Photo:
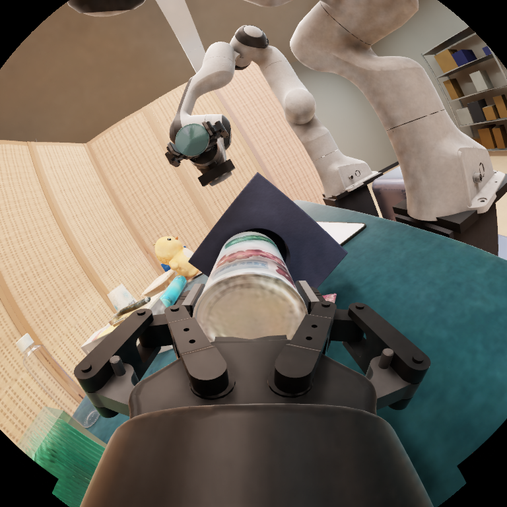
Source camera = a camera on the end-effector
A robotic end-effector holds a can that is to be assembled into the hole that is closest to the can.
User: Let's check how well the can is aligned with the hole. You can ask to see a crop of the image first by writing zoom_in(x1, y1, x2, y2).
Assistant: zoom_in(200, 200, 360, 360)
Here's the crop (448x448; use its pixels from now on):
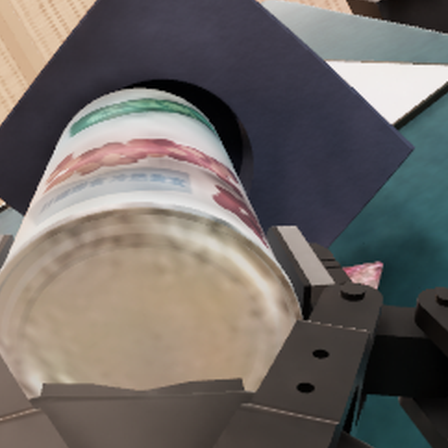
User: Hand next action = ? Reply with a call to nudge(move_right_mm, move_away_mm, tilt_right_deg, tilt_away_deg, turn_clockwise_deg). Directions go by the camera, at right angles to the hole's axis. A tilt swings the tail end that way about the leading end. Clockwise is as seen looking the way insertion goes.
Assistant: nudge(8.2, 0.3, 1, -1, 0)
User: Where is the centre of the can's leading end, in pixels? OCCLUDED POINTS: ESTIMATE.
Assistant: [139, 174]
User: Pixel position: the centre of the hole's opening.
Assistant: [161, 171]
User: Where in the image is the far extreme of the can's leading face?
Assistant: [149, 252]
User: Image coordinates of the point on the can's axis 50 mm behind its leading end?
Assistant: [141, 228]
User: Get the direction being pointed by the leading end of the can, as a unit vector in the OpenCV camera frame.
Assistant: [-0.02, -0.28, 0.96]
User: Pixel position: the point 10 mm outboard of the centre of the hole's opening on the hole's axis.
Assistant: [163, 180]
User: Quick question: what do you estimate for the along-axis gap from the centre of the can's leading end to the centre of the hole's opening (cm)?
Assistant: 0.09 cm
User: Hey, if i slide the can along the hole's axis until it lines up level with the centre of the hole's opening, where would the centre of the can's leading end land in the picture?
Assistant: [139, 173]
